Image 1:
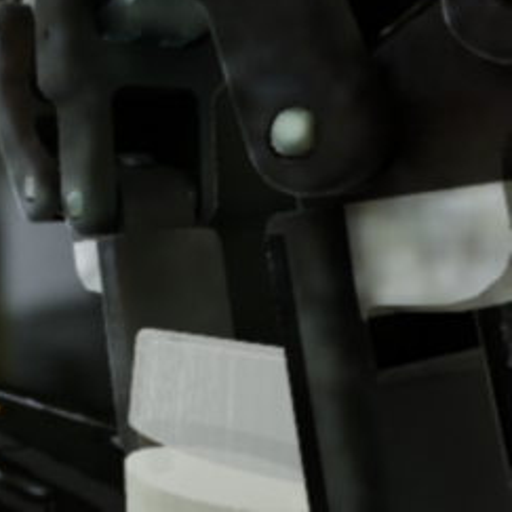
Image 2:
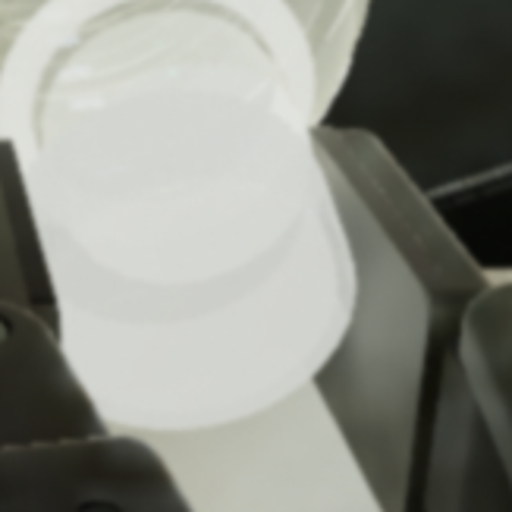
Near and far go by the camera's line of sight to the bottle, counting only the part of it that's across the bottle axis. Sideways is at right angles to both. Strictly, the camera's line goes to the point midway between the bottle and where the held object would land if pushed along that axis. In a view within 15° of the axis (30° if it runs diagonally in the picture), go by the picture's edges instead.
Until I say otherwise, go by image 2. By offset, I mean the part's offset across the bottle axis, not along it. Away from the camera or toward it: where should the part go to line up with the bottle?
Toward it
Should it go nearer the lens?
Yes
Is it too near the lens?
No
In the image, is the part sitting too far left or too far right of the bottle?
Left
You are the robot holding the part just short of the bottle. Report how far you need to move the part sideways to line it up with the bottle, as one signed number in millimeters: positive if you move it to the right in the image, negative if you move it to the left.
+3.2 mm
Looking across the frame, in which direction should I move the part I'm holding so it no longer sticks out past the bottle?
To the right.
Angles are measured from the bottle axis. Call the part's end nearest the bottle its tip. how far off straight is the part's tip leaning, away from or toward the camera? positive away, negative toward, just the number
-5.4°
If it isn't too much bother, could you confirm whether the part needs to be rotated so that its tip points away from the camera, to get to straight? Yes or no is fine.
Yes
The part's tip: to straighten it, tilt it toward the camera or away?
Away, by 5.4°.
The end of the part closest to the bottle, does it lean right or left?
It leans right.
